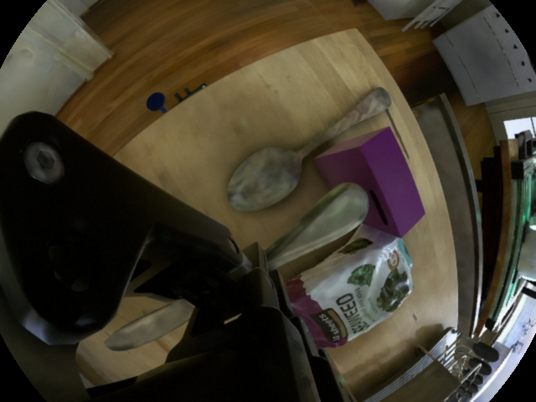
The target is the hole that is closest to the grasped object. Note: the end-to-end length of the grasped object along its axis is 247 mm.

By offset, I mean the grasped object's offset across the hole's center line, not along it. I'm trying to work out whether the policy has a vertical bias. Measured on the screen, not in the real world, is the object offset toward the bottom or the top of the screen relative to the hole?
Top
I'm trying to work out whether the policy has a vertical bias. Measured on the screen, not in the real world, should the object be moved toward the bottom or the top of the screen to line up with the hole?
Bottom
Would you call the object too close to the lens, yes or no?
Yes
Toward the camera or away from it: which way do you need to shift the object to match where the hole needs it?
Away
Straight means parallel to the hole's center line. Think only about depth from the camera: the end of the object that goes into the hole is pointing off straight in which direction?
Toward the camera
